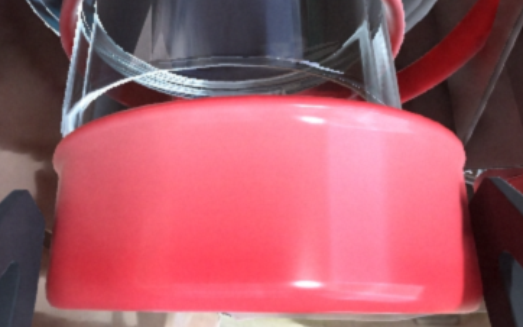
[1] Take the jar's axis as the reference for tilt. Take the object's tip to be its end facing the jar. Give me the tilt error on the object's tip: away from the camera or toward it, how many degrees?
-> Toward the camera, 4°

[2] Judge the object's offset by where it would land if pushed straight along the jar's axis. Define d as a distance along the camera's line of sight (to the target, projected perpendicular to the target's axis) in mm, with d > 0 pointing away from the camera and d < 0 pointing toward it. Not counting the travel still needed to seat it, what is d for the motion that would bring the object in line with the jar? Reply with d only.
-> 2.2

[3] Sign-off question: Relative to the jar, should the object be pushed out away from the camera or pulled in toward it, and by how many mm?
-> Out away from the camera, 2.2 mm

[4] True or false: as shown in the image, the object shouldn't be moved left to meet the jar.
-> False

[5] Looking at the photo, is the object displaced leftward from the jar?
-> No
